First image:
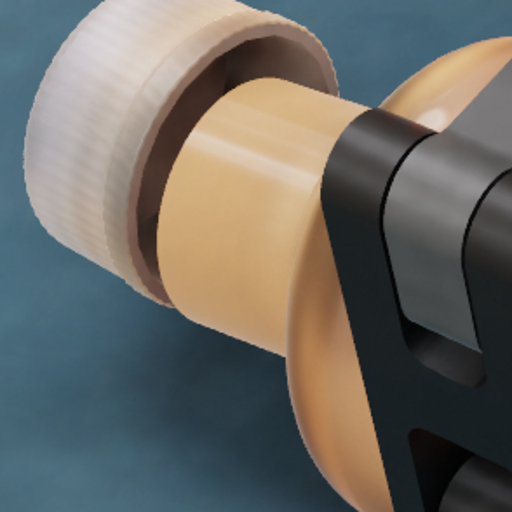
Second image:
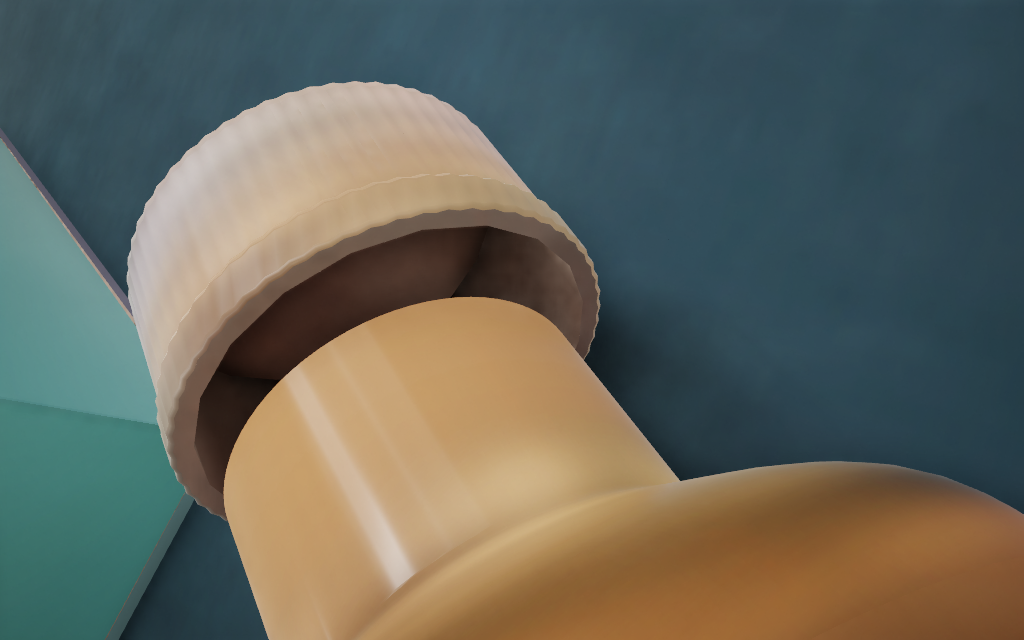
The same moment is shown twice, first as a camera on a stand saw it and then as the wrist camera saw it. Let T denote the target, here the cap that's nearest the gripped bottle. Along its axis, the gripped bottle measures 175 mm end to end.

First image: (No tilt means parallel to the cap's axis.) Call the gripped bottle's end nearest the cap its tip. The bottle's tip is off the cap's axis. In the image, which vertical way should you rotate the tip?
Up
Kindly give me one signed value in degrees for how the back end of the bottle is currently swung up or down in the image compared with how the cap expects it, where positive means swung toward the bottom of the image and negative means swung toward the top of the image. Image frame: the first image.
-6°
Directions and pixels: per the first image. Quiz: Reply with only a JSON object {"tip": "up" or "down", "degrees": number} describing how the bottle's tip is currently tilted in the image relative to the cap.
{"tip": "down", "degrees": 6}
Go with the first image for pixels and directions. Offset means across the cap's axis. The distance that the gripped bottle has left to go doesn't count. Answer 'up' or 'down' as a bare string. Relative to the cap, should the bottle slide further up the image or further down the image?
up
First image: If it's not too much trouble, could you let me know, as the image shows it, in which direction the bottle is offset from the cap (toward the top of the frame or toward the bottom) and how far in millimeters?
Toward the bottom of the frame, 3.7 mm
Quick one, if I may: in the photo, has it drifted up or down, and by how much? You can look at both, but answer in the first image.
Down, 3.7 mm
